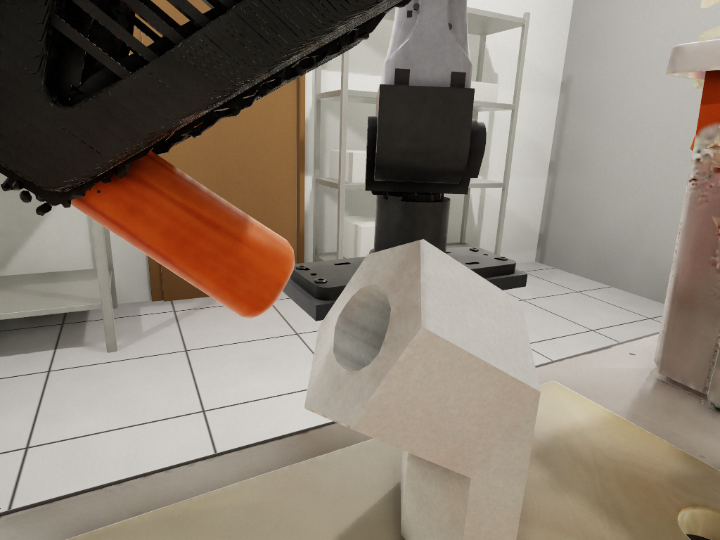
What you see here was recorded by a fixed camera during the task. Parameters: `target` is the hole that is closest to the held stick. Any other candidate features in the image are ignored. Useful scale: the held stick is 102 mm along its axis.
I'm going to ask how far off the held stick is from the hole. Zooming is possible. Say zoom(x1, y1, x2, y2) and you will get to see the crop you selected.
zoom(20, 110, 450, 540)
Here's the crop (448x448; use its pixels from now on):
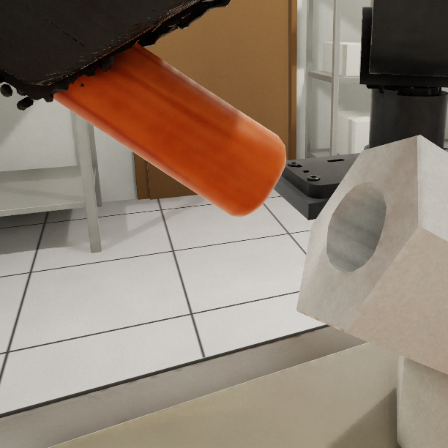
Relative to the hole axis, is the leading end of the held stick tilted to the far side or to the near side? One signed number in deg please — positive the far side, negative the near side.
-1
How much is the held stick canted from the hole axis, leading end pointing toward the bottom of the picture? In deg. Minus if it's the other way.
6
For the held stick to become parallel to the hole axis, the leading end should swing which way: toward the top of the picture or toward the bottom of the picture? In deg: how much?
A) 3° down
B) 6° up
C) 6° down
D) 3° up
B
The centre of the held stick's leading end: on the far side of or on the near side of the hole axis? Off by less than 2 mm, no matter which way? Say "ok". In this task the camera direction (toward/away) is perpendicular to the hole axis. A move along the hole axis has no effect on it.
ok
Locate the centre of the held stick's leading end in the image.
[268, 184]
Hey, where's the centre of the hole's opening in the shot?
[354, 225]
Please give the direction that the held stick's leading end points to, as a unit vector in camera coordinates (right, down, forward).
[0.76, 0.55, 0.34]
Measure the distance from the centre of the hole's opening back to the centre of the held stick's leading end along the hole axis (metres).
0.023 m
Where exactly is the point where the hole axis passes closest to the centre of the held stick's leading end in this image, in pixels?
[269, 181]
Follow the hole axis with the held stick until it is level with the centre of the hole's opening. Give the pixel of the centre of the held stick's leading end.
[353, 228]
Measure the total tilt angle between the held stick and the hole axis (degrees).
6°
